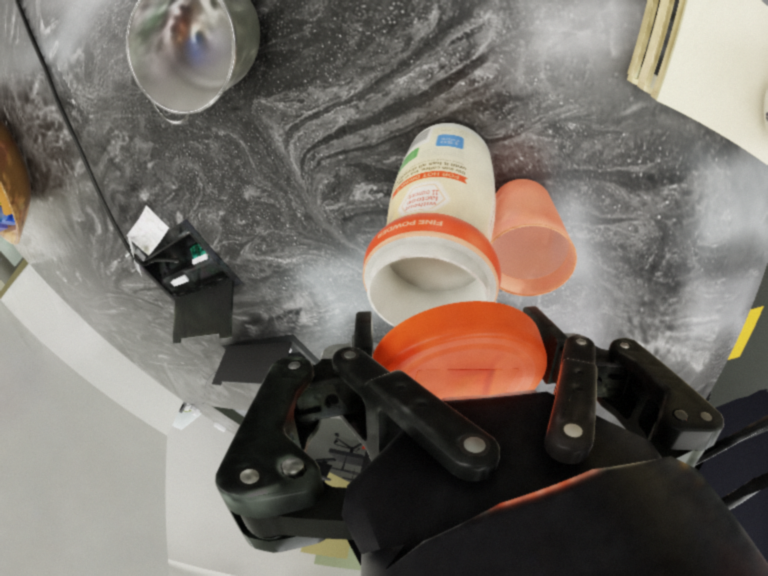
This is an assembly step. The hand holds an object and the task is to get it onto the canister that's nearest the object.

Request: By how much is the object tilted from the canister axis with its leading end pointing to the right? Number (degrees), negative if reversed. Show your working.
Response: Leading end at (457, 362)
10 mm back along its center line: (461, 381)
If it were straight, that would be at (455, 382)
The difference has a component of 5.9 px to the right
At about 2.39 px/mm, that's 5.9 / 2.39 = 2.5 mm
Its back end leans asin(2.5 / 10) = 14° that way, so its leading end points to the left
Answer: -14
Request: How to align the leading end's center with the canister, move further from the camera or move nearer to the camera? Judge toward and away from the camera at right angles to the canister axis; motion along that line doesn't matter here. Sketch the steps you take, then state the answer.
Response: Leading end at (457, 362), canister at (427, 301)
Gap along the axis ≈ 37.9 mm
Pushed straight on, it lands at (464, 296)
Its miss has a component of 9.4 px nearer to the camera
Scale that way ≈ 1.31 px/mm
Offset = 9.4 / 1.31 = 7.2 mm
Answer: further
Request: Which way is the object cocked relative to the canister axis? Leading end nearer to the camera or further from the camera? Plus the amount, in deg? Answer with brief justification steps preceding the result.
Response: Leading end at (457, 362)
10 mm back along its center line: (461, 381)
If it were straight, that would be at (455, 382)
The difference has a component of 1.0 px nearer to the camera
At about 1.15 px/mm, that's 1.0 / 1.15 = 0.9 mm
Its back end leans asin(0.9 / 10) = 5° that way, so its leading end points further from the camera
Answer: further, 5 degrees
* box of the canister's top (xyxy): [367, 254, 489, 338]
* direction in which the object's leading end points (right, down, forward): [-0.03, -0.67, 0.74]
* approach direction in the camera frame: [0.22, -0.72, 0.66]
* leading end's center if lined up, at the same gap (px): (415, 364)
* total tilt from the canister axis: 15 degrees
